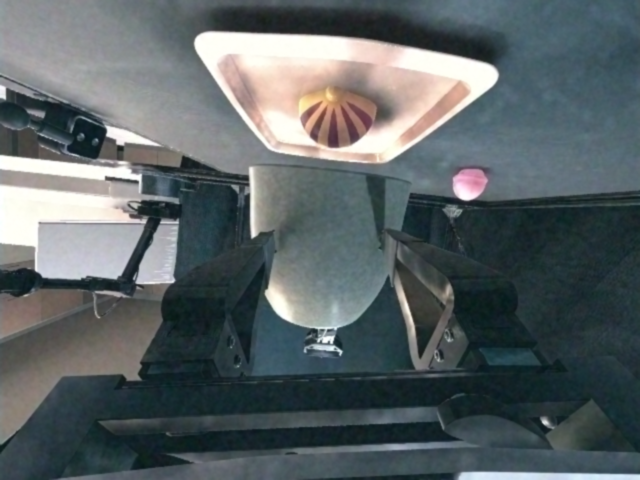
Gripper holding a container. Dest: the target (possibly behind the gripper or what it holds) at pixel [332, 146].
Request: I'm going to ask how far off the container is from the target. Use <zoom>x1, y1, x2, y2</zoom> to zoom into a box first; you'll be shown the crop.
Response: <zoom>220, 50, 480, 310</zoom>
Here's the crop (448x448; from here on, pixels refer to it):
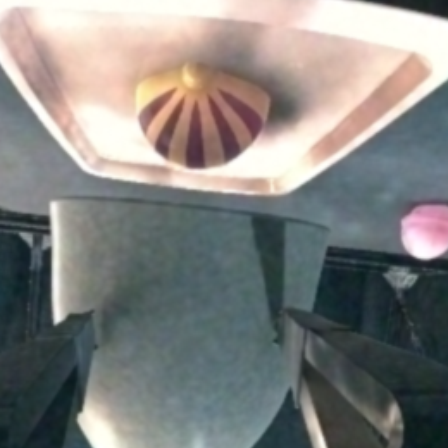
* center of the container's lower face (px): (189, 216)
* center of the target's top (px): (194, 165)
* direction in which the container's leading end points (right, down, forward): [0.10, -0.98, -0.18]
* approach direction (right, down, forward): [0.11, -0.99, -0.11]
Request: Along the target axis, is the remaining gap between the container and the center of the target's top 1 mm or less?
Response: no
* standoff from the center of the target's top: 21 mm
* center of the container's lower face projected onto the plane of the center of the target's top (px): (194, 170)
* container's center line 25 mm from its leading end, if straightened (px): (183, 271)
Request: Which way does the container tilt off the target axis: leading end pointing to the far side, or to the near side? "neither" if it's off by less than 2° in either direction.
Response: near side
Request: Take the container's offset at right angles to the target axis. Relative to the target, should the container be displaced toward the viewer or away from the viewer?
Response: Toward the viewer
